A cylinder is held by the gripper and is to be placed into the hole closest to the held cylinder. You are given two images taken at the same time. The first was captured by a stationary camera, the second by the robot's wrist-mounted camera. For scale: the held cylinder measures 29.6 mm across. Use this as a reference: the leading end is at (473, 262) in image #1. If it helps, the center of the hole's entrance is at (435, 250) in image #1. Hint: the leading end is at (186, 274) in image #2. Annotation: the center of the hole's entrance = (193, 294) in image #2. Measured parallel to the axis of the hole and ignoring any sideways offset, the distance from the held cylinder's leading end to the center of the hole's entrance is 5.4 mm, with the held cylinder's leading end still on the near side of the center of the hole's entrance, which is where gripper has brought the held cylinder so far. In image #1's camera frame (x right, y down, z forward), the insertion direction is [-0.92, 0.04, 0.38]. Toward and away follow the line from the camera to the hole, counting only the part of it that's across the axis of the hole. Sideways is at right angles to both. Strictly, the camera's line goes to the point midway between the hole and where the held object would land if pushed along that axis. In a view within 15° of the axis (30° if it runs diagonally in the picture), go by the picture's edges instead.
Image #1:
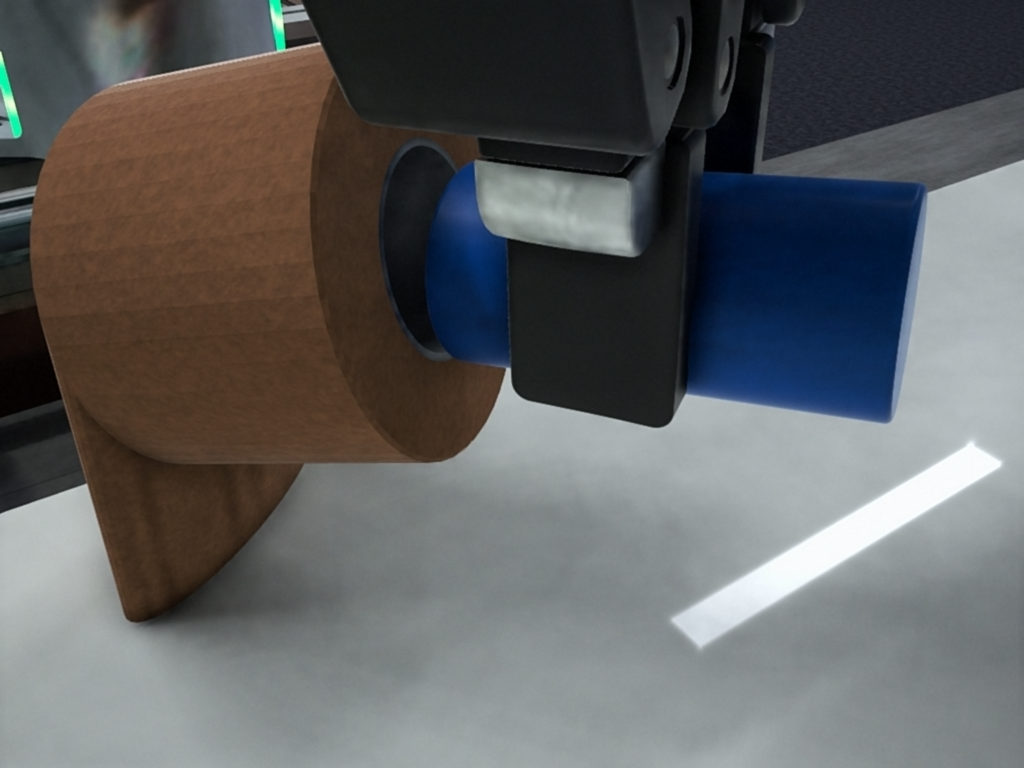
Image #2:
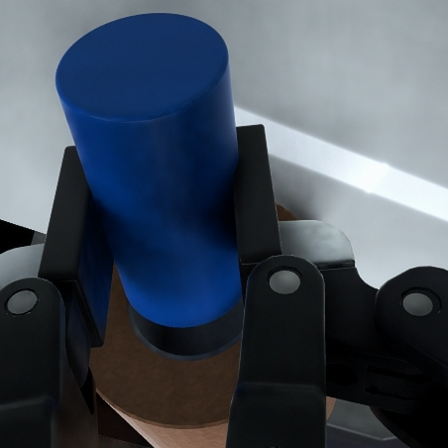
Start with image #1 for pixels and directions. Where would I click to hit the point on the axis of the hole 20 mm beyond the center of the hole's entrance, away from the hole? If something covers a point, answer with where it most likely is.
(562, 237)

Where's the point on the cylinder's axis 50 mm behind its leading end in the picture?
(821, 296)

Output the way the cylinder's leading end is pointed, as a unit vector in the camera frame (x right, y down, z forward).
[-0.90, -0.14, 0.41]

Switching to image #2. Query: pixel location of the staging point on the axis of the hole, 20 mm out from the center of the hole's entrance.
(171, 252)

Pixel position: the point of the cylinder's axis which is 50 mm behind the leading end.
(150, 108)

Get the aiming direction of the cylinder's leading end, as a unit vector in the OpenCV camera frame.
[0.13, 0.66, 0.74]

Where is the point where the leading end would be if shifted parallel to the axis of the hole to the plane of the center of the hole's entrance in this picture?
(191, 284)

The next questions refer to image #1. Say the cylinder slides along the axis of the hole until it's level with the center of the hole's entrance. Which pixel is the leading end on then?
(440, 265)

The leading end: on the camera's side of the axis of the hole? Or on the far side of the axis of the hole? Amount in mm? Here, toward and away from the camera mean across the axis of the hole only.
far side, 1 mm

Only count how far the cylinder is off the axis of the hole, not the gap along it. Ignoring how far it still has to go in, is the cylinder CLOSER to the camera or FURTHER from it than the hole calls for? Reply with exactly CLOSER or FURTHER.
FURTHER

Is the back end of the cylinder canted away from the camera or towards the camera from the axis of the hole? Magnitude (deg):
towards, 3°

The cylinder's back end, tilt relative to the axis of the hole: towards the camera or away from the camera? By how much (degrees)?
towards, 3°

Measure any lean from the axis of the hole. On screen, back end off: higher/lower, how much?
Lower, 10°

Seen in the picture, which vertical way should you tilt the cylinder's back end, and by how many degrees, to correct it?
Up, 10°
